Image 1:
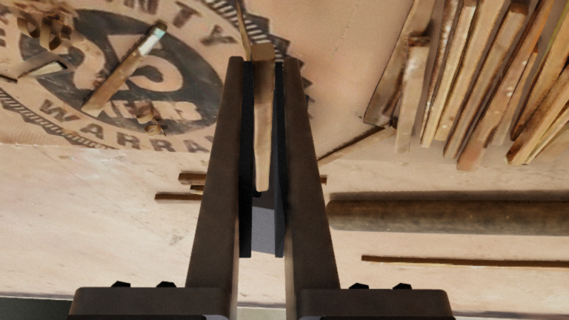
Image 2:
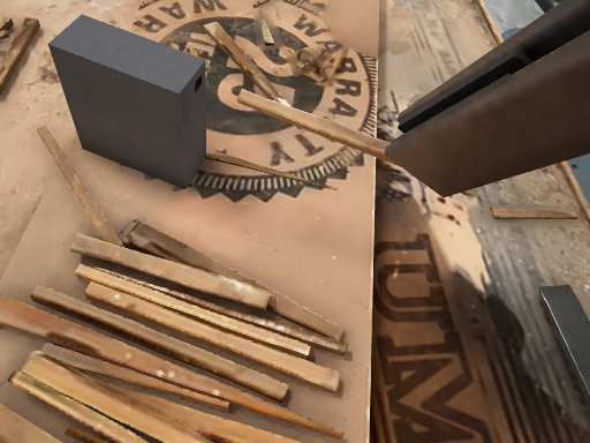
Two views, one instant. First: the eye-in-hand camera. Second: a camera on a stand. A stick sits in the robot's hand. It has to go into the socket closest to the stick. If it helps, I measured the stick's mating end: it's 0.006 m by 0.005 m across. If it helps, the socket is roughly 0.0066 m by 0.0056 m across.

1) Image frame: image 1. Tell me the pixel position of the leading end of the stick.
(261, 186)
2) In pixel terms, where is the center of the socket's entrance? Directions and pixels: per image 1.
(254, 191)
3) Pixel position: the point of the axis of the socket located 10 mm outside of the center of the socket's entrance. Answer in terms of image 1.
(253, 181)
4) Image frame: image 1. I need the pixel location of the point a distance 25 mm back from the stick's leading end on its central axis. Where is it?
(262, 158)
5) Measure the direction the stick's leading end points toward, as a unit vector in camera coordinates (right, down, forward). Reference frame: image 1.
[-0.03, 0.46, 0.89]
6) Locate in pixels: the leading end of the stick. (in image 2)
(240, 95)
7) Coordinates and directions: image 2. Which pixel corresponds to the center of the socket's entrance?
(198, 83)
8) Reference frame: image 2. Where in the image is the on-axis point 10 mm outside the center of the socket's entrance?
(220, 92)
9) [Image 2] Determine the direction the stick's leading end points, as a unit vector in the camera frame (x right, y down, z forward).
[-0.92, -0.37, 0.09]
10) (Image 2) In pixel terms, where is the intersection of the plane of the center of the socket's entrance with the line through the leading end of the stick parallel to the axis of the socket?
(192, 77)
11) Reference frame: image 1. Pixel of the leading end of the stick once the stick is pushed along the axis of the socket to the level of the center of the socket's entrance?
(262, 206)
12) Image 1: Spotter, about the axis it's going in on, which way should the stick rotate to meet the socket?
Clockwise
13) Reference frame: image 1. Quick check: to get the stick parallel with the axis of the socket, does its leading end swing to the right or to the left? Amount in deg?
1° right
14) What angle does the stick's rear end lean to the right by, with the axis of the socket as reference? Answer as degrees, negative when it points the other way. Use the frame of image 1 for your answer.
1
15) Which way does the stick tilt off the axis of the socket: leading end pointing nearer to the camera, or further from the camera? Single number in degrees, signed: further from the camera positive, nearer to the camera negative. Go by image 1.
1
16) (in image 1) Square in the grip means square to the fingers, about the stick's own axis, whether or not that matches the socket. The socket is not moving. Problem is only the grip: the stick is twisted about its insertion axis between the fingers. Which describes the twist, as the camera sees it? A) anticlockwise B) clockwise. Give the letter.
A
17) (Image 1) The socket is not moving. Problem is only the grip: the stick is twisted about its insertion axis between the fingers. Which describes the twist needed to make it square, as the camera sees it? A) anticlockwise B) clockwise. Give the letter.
B
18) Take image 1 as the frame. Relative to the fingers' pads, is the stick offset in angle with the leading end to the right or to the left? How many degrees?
0°
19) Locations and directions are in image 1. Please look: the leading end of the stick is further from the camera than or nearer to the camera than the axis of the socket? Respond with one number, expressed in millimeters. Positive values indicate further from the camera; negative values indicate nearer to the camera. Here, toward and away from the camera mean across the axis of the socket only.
-7.6
